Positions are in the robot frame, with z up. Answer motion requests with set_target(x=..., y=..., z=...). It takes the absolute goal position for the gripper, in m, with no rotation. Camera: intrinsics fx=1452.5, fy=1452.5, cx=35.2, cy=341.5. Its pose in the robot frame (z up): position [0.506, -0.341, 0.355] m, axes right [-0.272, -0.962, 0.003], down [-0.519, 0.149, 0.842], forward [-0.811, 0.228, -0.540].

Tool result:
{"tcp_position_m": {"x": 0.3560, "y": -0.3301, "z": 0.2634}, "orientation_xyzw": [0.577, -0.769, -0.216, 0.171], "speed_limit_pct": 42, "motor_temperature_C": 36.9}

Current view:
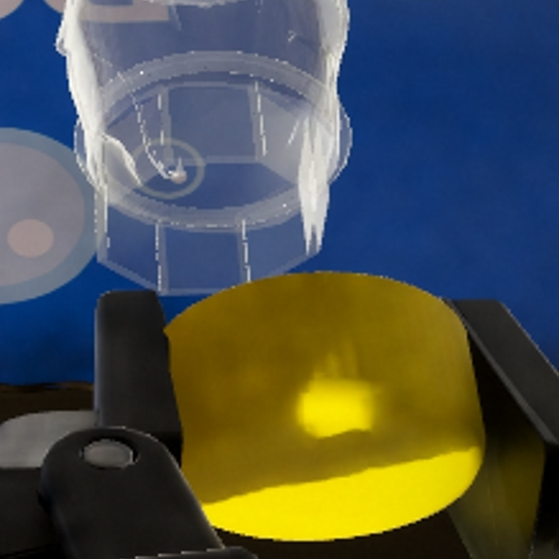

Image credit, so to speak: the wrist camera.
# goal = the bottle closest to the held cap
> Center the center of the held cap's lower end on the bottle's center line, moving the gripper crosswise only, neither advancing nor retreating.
set_target(x=0.3519, y=-0.3200, z=0.2634)
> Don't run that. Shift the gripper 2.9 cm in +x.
set_target(x=0.3850, y=-0.3301, z=0.2634)
